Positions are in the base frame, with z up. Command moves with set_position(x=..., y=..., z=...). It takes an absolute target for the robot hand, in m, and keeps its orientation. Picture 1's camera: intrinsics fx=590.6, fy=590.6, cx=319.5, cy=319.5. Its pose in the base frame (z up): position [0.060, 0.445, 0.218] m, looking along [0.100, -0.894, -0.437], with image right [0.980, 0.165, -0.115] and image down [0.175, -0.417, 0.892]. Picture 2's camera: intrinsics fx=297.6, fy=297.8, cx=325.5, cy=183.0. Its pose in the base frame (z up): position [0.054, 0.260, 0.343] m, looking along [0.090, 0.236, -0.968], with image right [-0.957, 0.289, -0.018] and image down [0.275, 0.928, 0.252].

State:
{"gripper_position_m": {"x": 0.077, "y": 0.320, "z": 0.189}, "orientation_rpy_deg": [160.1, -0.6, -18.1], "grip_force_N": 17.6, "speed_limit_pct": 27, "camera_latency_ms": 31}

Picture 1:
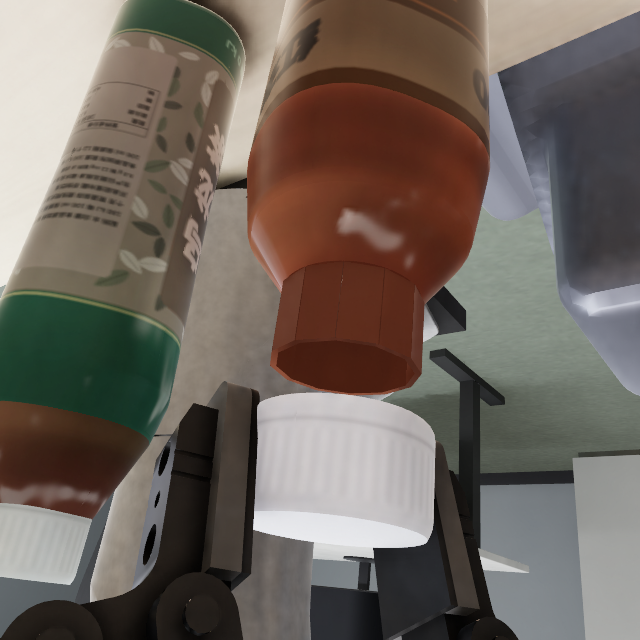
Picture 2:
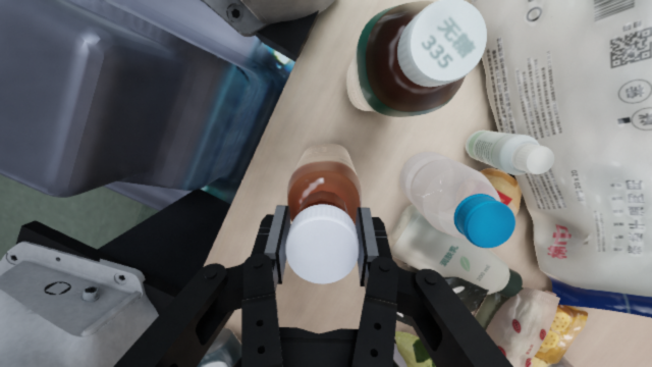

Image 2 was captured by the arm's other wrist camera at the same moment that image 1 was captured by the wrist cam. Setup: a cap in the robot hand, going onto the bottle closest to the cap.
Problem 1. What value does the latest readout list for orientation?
[160.1, -0.6, -18.1]

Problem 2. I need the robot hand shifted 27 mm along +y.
set_position(x=0.077, y=0.347, z=0.189)

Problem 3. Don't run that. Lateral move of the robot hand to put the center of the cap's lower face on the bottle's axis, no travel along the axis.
set_position(x=0.077, y=0.318, z=0.189)
